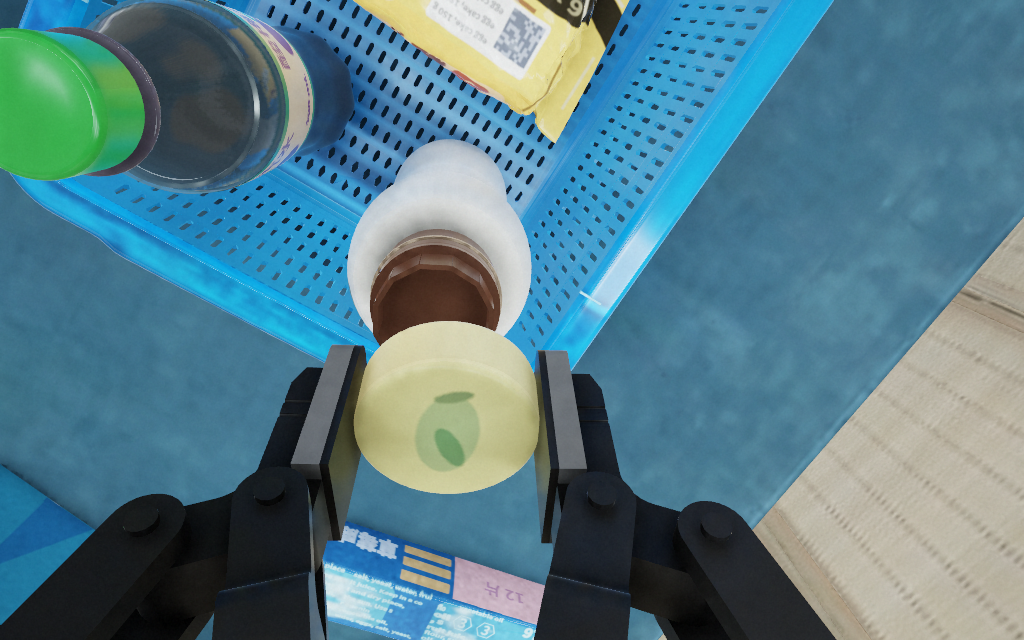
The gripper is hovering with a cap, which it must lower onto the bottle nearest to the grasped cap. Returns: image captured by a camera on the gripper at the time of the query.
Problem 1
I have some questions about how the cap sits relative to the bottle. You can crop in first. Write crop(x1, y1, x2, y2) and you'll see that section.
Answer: crop(260, 200, 640, 580)
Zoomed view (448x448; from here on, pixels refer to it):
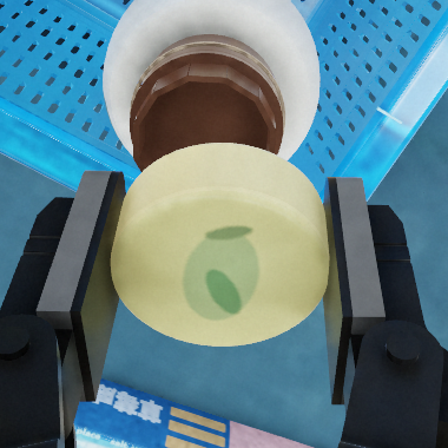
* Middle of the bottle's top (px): (204, 144)
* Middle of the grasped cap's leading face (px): (224, 221)
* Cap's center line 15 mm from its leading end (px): (220, 277)
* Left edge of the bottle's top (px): (130, 138)
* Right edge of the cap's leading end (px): (324, 229)
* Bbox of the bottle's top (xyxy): [132, 75, 276, 209]
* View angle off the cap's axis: 42 deg
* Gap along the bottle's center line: 33.5 mm
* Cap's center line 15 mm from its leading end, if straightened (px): (222, 258)
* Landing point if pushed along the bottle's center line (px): (227, 159)

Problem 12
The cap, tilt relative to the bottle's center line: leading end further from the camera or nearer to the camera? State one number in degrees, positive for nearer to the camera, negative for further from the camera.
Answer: 16

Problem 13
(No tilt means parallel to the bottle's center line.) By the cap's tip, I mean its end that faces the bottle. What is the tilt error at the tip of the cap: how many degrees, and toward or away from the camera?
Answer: 16° toward the camera

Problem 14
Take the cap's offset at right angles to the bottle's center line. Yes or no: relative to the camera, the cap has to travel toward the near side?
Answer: Yes

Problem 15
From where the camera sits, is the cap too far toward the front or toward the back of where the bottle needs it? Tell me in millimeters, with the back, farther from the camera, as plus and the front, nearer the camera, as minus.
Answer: +3.1 mm
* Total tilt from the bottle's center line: 16 deg
